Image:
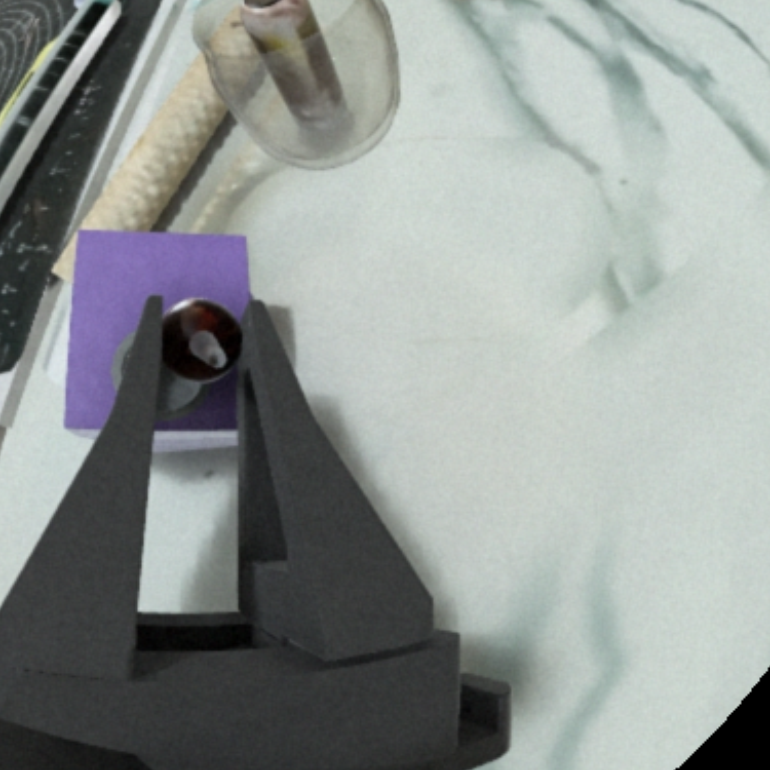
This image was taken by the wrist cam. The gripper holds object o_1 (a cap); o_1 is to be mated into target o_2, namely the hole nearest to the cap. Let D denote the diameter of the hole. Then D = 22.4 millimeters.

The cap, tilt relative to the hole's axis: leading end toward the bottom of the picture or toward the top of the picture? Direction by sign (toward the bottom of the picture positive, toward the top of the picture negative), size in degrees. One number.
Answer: -21
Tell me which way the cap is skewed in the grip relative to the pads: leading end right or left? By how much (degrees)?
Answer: 0°
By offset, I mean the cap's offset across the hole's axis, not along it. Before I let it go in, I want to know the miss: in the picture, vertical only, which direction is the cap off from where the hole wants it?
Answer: Up
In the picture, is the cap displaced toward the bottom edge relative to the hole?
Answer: No
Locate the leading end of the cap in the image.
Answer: (195, 335)
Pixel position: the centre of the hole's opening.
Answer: (162, 370)
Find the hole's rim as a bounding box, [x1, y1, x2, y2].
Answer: [121, 331, 203, 411]
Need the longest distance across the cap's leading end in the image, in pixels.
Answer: 76 px
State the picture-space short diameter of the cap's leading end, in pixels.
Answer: 74 px
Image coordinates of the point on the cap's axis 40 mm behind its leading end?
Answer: (215, 357)
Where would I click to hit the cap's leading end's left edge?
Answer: (156, 334)
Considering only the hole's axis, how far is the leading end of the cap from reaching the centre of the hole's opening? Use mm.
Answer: Unclear from nearly end-on: roughly 1 to 16 mm. A look from the side would help.
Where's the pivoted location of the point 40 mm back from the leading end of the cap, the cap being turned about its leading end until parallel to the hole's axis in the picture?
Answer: (219, 280)
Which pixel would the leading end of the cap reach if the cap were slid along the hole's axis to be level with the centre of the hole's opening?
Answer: (192, 341)
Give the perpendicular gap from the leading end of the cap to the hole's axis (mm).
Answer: 11.9 mm
